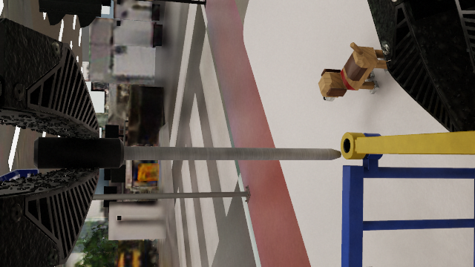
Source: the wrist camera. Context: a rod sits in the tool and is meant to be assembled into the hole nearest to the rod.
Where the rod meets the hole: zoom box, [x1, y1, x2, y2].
[270, 110, 370, 210]
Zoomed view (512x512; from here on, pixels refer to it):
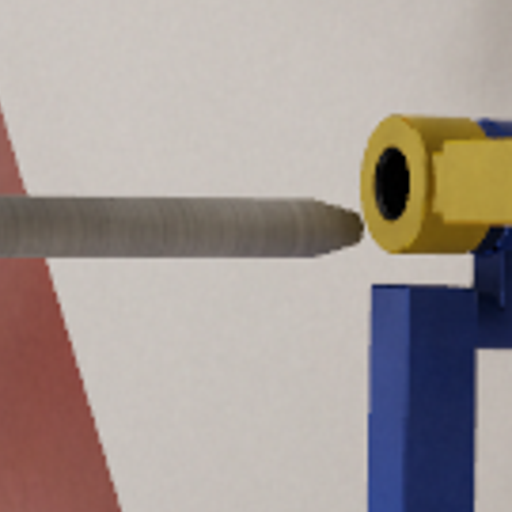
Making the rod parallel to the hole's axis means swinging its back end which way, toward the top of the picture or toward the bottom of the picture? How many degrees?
up, 1°
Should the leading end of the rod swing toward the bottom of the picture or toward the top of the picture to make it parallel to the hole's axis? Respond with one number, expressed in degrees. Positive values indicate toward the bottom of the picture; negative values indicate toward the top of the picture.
1
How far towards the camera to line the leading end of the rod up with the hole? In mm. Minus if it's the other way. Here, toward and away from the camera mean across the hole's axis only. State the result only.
2.5
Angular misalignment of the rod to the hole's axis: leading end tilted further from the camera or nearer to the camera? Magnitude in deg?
further, 6°
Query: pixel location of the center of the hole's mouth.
[391, 184]
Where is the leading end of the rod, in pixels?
[354, 228]
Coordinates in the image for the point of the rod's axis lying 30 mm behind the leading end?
[89, 227]
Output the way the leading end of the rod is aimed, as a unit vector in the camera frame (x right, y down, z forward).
[0.93, 0.02, 0.37]
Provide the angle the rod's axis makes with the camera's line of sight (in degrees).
56°
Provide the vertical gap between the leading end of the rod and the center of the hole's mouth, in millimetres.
2.7 mm
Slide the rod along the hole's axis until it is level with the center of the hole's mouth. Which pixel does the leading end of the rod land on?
[378, 228]
